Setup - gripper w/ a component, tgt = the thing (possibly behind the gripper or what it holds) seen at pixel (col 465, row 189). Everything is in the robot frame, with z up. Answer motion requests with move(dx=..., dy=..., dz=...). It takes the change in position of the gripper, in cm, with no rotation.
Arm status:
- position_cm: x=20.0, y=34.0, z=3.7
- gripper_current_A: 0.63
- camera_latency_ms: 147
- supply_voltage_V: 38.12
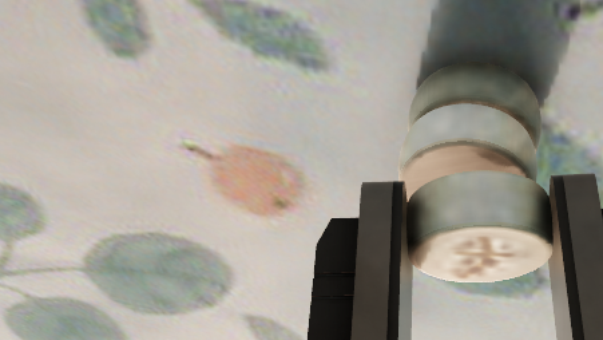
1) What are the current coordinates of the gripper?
x=20.0, y=34.0, z=3.7
